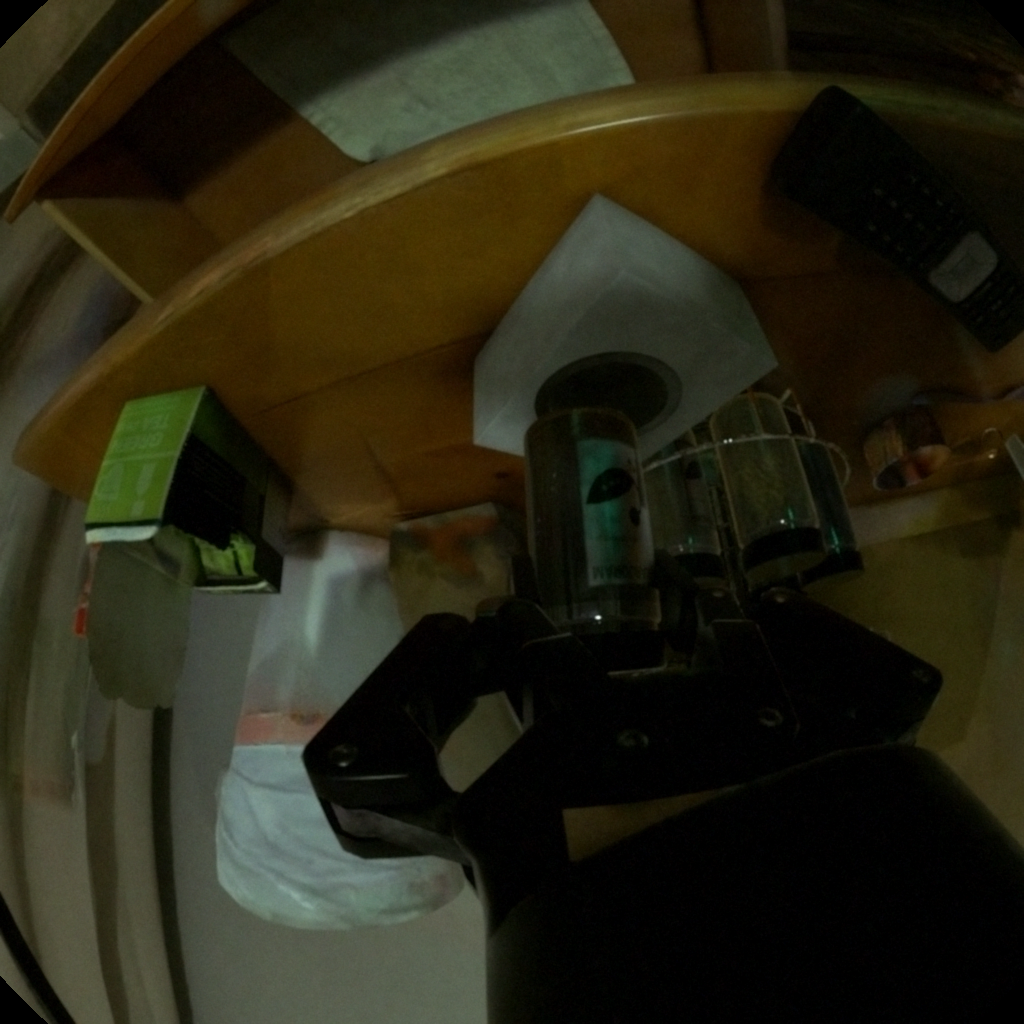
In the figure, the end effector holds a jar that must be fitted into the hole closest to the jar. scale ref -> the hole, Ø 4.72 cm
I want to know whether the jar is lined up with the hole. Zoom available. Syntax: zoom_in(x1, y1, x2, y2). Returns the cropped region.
zoom_in(360, 230, 850, 720)
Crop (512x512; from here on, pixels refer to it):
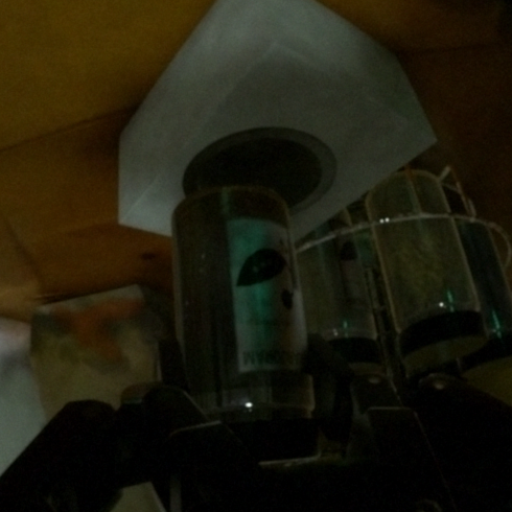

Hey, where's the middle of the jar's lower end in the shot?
x=228, y=212

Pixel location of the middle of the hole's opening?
x=260, y=180

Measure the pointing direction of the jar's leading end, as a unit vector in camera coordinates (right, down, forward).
[-0.04, -0.93, 0.35]

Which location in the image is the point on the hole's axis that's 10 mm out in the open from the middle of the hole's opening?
x=264, y=202

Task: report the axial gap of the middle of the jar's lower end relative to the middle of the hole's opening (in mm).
8.4

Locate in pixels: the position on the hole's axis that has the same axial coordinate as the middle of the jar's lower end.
x=263, y=199

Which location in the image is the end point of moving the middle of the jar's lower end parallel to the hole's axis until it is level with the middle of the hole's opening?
x=226, y=194

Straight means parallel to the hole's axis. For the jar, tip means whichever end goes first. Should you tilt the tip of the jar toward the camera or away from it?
away

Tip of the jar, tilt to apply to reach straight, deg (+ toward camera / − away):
-4°

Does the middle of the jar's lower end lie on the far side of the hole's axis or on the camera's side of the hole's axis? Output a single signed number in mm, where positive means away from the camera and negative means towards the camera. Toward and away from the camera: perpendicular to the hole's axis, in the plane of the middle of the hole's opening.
+5.7

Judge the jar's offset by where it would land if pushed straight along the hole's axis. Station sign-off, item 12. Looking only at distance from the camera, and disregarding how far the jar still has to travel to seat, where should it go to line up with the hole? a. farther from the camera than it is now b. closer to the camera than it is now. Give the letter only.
b

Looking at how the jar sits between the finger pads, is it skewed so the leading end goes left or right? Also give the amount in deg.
0°
